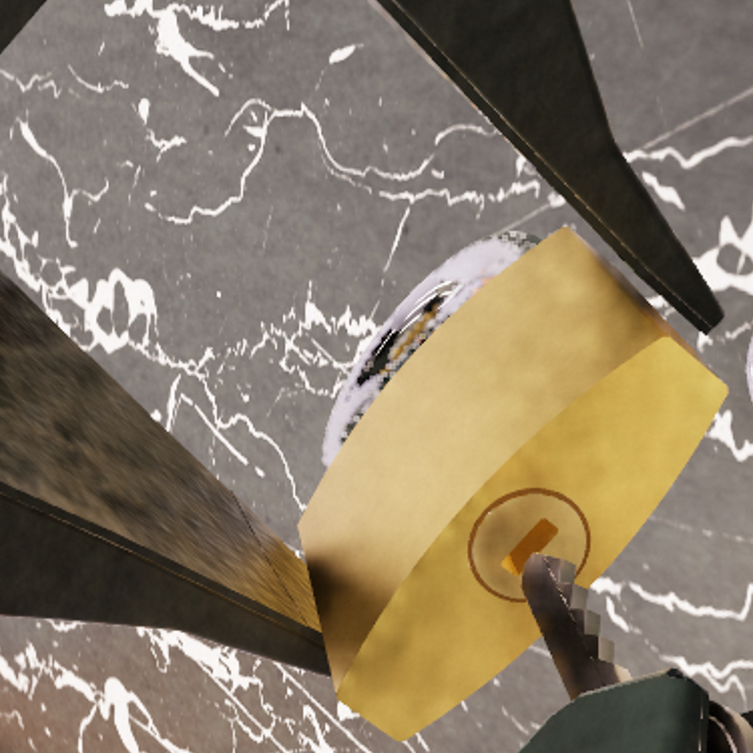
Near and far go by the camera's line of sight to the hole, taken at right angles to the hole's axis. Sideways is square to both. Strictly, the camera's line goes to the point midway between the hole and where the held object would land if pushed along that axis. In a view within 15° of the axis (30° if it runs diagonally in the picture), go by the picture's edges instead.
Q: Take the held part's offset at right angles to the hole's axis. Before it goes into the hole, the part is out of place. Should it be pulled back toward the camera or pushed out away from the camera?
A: Pushed out

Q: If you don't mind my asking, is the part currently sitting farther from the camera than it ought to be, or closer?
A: closer

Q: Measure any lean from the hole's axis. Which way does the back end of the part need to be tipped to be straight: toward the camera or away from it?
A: The back end needs to be tipped toward the camera.

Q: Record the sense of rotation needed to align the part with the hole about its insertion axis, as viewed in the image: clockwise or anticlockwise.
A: clockwise

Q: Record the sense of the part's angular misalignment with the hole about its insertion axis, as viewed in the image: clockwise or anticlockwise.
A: anticlockwise
